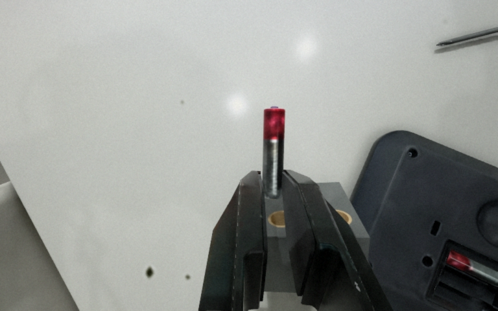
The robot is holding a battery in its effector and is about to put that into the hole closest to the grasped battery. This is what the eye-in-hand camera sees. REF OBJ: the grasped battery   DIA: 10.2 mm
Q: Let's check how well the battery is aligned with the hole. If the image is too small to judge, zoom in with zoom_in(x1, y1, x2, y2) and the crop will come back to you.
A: zoom_in(210, 110, 360, 260)
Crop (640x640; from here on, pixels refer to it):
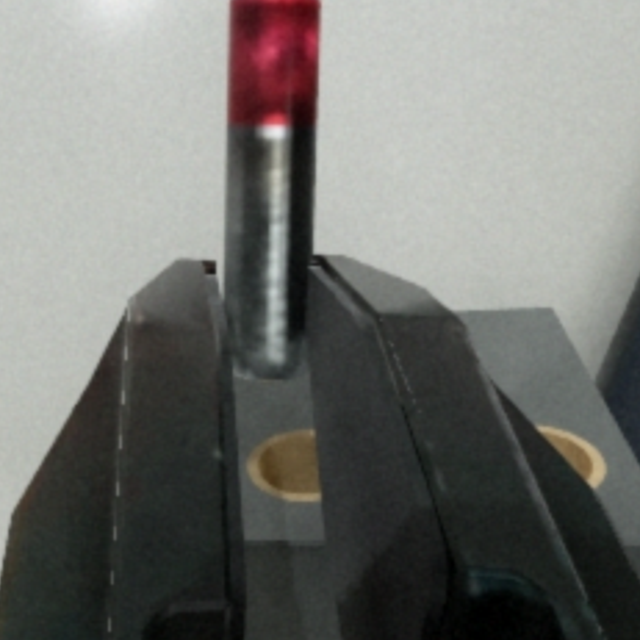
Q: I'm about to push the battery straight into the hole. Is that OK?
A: No. Tilt the battery's tail end 6 degrees to the left and 13 degrees toward the viewer, pivoting on its leading end. Move the battery 0.37 cm to the right. Then slide it straight in.
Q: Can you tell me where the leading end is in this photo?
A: [265, 371]
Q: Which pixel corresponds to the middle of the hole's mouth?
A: [304, 463]
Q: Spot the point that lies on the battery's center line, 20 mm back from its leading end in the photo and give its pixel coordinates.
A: [269, 202]
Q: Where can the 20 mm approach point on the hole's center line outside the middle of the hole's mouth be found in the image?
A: [293, 317]
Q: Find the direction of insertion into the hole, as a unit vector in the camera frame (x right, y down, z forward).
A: [0.12, 0.93, 0.34]
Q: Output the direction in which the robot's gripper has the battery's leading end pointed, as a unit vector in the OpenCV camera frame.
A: [-0.01, 0.99, 0.12]
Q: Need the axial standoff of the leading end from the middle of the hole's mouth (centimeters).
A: 1.32
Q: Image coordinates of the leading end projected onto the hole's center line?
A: [297, 369]
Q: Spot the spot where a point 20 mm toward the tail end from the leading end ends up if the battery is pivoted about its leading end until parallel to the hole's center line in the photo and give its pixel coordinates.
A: [250, 213]
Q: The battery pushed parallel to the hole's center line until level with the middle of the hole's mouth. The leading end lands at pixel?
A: [273, 465]
